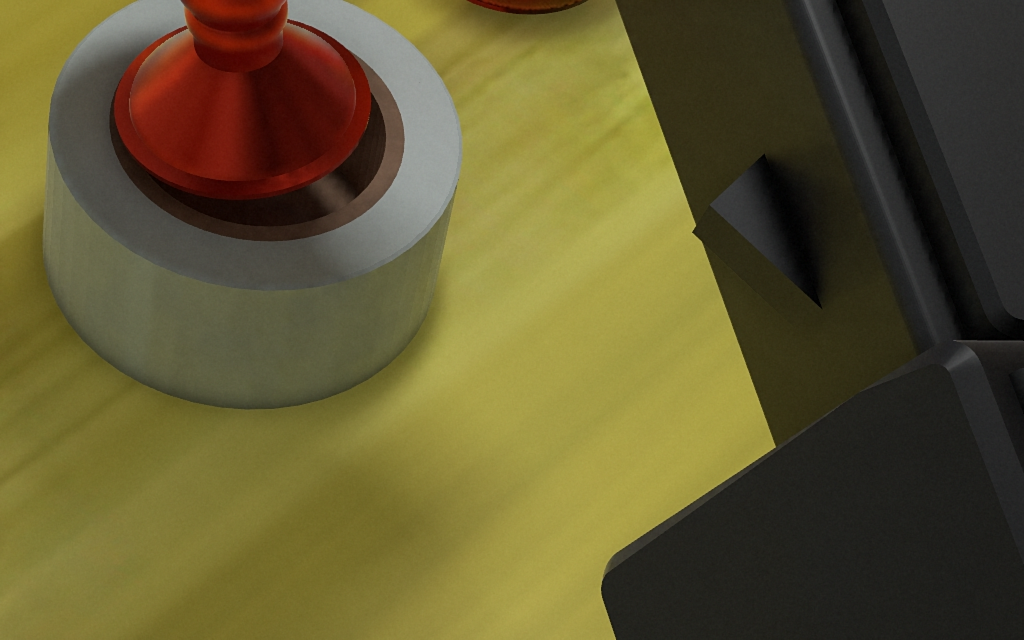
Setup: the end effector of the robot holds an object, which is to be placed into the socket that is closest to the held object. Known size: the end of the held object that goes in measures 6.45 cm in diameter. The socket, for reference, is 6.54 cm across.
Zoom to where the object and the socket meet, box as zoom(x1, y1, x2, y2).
zoom(0, 0, 450, 450)
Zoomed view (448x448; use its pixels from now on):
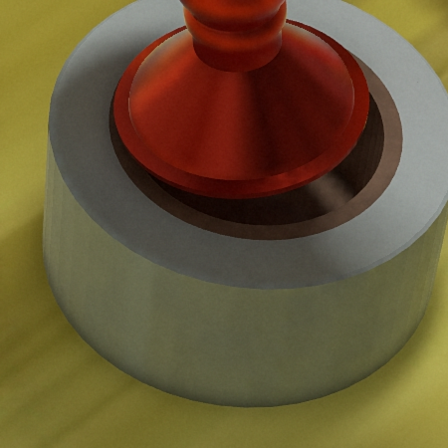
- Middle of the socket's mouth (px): (256, 126)
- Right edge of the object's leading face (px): (369, 111)
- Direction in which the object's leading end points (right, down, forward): [-0.02, 0.66, 0.75]
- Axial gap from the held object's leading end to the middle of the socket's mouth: 5.6 mm
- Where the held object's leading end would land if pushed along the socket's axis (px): (240, 122)
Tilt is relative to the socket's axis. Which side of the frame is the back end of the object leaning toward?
Left
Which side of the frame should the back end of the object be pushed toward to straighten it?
Right
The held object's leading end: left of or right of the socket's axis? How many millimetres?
Left, 4.3 mm
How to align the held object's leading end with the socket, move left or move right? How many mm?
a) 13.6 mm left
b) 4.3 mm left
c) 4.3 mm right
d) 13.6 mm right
c
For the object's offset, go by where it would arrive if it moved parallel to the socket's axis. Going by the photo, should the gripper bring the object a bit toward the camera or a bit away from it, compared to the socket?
A bit toward the camera, 0.8 mm.
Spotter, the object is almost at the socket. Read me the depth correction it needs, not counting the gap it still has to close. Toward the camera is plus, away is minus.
+0.8 mm
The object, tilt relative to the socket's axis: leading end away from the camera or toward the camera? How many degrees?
Toward, 2.4°
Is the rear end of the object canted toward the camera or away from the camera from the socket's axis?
Away
